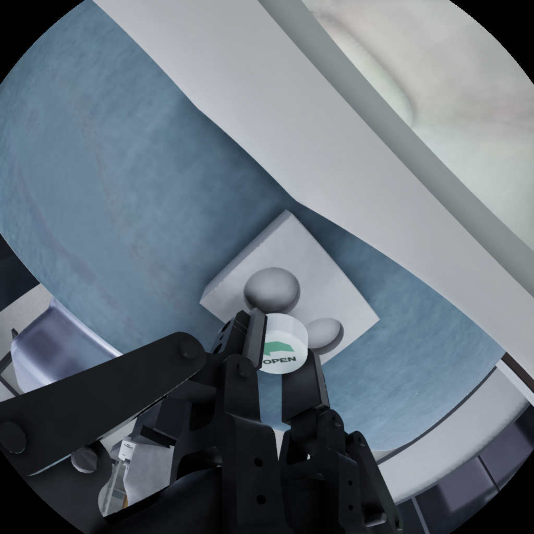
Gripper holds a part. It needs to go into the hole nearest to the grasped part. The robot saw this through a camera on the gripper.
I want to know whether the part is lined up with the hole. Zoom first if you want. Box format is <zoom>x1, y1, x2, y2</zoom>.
<zoom>190, 210, 350, 370</zoom>
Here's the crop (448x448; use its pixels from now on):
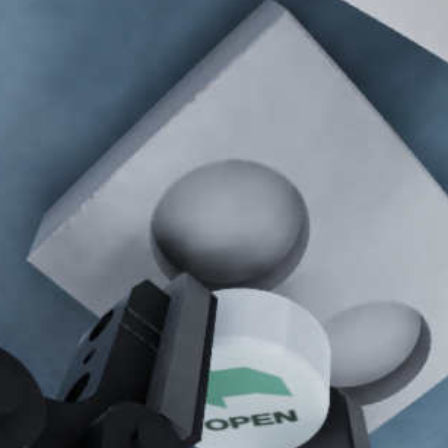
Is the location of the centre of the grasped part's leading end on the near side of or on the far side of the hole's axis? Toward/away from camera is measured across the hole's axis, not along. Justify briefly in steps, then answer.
Leading end at [246, 354], hole at [230, 235]
Gap along the axis ≈ 26.5 mm
Pushed straight in, it lands at [233, 281]
Its miss has a component of 46.2 px to the far side
Scale that way ≈ 3.85 px/mm
Offset = 46.2 / 3.85 = 12.0 mm
=> Far side
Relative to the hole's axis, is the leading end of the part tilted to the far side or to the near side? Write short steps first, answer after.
Leading end at [246, 354]
10 mm back along its center line: [240, 391]
If it were straight, that would be at [252, 388]
The difference has a component of 1.5 px to the far side
At about 4.04 px/mm, that's 1.5 / 4.04 = 0.4 mm
Its back end leans asin(0.4 / 10) = 2° that way, so its leading end points to the near side
=> Near side
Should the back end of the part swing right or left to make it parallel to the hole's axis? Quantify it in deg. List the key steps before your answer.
Leading end at [246, 354]
10 mm back along its center line: [240, 391]
If it were straight, that would be at [252, 388]
The difference has a component of 12.3 px left
At about 5.61 px/mm, that's 12.3 / 5.61 = 2.2 mm
Its back end leans asin(2.2 / 10) = 13° that way, so its leading end points right
=> 13° right
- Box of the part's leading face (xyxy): [163, 287, 330, 409]
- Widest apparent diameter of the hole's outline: 161 px
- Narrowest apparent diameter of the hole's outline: 141 px
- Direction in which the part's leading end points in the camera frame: [0.14, -0.42, 0.90]
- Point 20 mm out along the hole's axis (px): [240, 283]
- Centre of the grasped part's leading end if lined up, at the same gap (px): [244, 302]
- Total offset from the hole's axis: 12.1 mm
